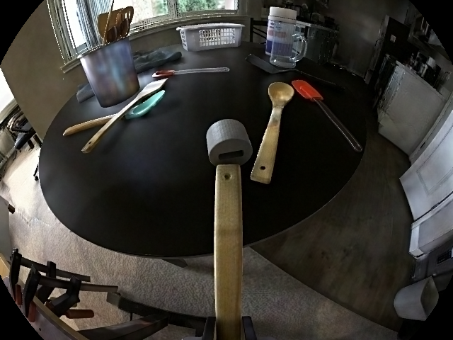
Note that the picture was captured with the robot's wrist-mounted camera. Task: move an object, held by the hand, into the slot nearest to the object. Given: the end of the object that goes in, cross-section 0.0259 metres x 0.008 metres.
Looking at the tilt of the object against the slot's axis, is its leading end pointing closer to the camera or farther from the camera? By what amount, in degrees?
2° farther
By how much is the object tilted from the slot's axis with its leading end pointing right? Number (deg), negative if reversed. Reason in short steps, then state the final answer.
Leading end at (228, 165)
50 mm back along its center line: (227, 208)
If it were straight, that would be at (237, 208)
The difference has a component of 9.3 px left
At about 1.09 px/mm, that's 9.3 / 1.09 = 8.5 mm
Its back end leans asin(8.5 / 50) = 10° that way, so its leading end points right
Answer: 10
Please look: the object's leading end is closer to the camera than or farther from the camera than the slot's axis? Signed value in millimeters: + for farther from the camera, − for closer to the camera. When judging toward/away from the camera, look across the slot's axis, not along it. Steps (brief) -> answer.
Leading end at (228, 165), slot at (231, 155)
Gap along the axis ≈ 6.6 mm
Pushed straight in, it lands at (227, 161)
Its miss has a component of 5.1 px farther from the camera
Scale that way ≈ 0.6 px/mm
Offset = 5.1 / 0.6 = 8.5 mm
Answer: 8.5
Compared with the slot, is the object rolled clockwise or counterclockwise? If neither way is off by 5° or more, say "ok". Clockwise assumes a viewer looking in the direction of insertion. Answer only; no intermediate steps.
ok
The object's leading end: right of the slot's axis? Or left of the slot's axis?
Left
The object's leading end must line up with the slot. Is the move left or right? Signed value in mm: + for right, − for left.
5.7
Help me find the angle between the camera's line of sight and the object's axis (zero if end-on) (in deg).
51
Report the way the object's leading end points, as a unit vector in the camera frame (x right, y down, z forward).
[0.01, -0.80, 0.61]
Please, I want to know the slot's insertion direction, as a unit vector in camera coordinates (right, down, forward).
[-0.16, -0.79, 0.60]
